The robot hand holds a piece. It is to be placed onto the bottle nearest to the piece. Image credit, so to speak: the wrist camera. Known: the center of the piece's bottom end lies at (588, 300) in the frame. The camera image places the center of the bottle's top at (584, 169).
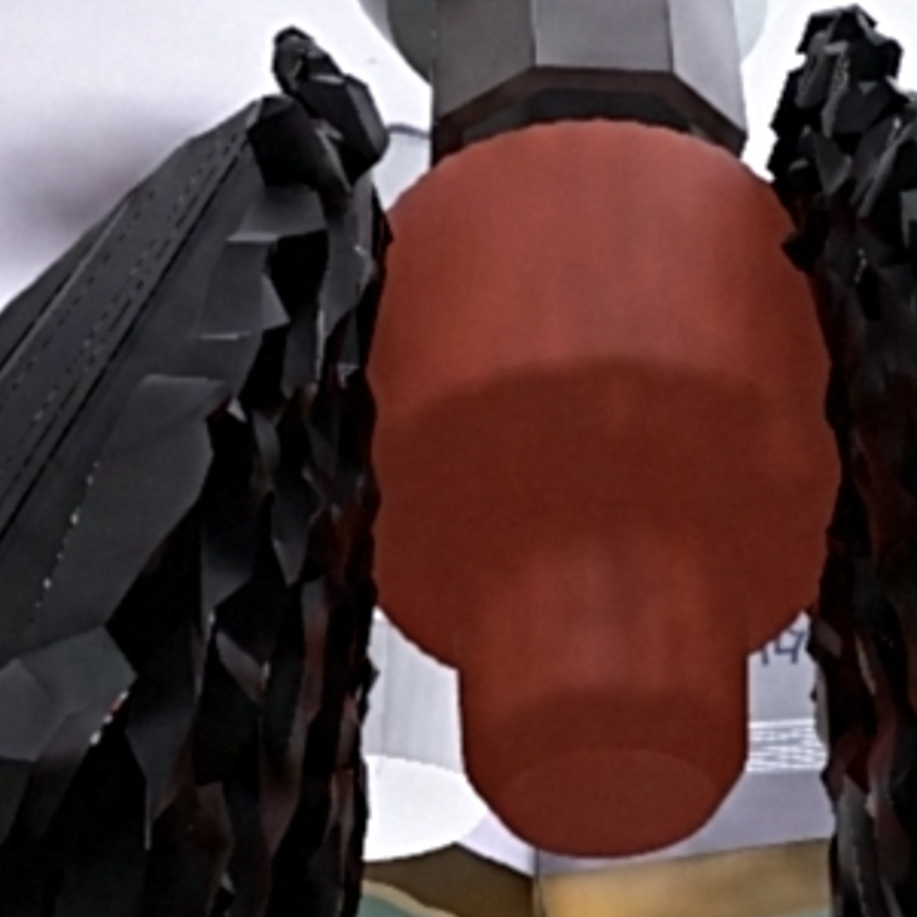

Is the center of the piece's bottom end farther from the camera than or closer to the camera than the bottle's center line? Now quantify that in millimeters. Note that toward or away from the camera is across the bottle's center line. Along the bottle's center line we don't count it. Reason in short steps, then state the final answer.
Leading end at (588, 300), bottle at (584, 169)
Gap along the axis ≈ 6.5 mm
Pushed straight on, it lands at (585, 172)
Its miss has a component of 3.3 px farther from the camera
Scale that way ≈ 13.92 px/mm
Offset = 3.3 / 13.92 = 0.2 mm
=> farther, 0.2 mm
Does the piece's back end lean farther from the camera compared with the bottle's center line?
no
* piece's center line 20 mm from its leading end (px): (606, 772)
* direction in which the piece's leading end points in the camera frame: [-0.04, -0.62, 0.79]
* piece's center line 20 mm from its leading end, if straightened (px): (603, 827)
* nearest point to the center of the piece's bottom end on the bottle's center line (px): (587, 297)
